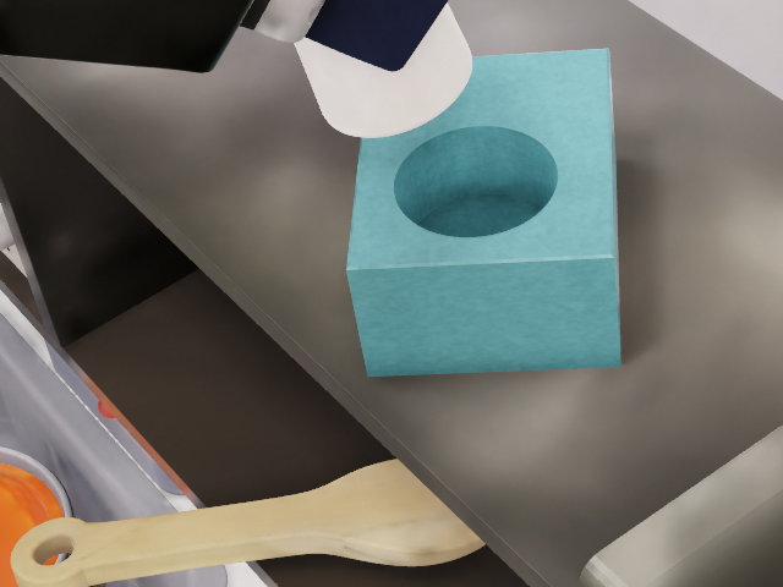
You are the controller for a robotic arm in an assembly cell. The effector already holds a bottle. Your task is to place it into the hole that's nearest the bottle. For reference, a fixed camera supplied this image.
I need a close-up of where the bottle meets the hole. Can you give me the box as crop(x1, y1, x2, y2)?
crop(250, 10, 670, 430)
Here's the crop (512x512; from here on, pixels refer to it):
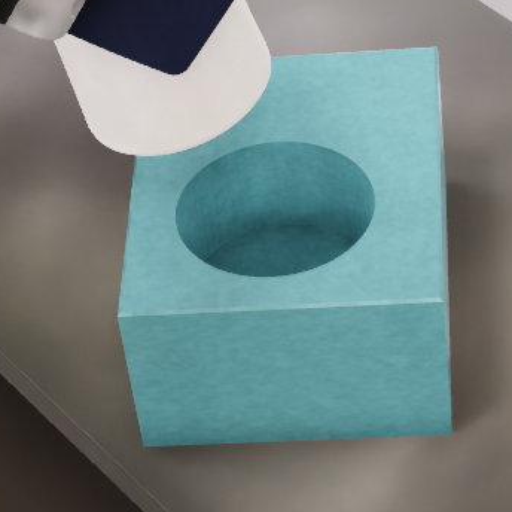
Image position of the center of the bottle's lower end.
(180, 93)
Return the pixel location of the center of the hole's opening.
(274, 207)
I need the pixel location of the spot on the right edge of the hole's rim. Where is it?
(374, 192)
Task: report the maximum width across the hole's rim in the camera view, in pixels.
201 px
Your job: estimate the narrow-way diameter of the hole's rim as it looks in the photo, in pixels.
133 px
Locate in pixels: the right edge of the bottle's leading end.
(272, 63)
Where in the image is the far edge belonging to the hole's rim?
(264, 143)
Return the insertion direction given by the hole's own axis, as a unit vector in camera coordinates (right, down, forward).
[0.13, 0.70, 0.70]
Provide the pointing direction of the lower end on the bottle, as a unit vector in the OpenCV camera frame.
[0.33, 0.68, 0.66]
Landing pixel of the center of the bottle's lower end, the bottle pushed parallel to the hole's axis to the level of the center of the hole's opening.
(202, 226)
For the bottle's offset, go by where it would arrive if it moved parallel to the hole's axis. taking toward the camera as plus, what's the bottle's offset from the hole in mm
+2.4 mm
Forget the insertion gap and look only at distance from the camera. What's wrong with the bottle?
Too close to the camera.
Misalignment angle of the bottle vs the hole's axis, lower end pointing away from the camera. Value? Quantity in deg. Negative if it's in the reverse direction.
-2.0
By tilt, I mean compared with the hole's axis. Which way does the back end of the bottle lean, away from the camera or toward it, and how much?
Away from the camera, 2.0 degrees.
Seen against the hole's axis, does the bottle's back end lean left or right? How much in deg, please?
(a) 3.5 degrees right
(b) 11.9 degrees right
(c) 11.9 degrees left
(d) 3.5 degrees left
c
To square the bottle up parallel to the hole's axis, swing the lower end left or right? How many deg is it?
Left, 11.9 degrees
